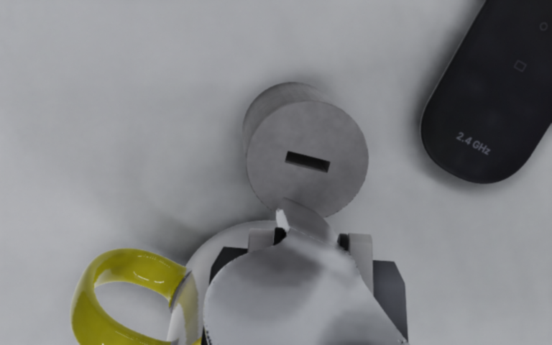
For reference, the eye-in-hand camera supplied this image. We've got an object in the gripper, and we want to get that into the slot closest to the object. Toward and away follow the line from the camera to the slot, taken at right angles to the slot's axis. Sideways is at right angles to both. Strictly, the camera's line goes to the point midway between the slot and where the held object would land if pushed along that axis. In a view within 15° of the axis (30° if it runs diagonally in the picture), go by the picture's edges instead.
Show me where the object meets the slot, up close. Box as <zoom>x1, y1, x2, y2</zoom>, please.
<zoom>210, 110, 390, 290</zoom>
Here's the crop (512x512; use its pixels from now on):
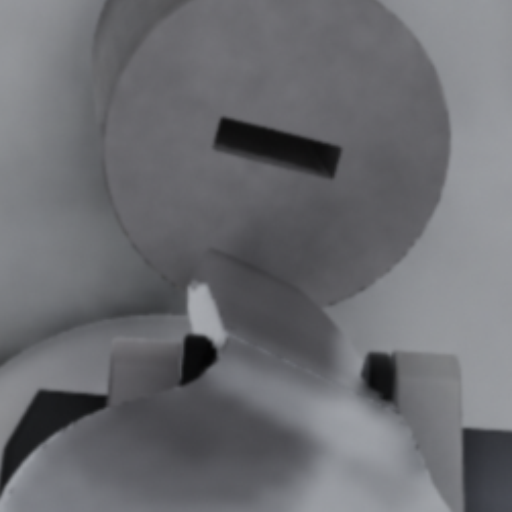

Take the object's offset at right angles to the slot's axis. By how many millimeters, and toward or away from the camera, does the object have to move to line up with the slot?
13.6 mm toward the camera.

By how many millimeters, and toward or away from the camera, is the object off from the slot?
13.6 mm away from the camera.

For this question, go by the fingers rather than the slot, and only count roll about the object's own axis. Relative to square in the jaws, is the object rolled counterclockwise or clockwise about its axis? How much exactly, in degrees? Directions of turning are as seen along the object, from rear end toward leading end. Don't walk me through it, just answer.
21° clockwise

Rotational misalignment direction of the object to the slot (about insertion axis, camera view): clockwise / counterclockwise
clockwise

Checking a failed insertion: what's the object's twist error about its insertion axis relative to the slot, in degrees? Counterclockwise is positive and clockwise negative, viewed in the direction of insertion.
-10°

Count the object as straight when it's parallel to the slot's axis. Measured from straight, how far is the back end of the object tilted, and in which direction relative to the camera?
14°, toward the camera

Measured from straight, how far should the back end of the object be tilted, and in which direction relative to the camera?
14°, away from the camera
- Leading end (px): (248, 278)
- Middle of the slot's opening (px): (277, 148)
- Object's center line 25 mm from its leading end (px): (254, 293)
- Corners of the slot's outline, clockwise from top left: (221, 116), (342, 147), (332, 180), (211, 150)
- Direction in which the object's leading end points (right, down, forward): [0.01, -0.01, 1.00]

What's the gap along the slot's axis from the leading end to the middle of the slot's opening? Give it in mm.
Unclear when looking along the axis: roughly 0 to 22 mm. A side view would help.
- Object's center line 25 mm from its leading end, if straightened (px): (271, 344)
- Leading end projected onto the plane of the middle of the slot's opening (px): (247, 275)
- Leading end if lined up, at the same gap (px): (278, 151)
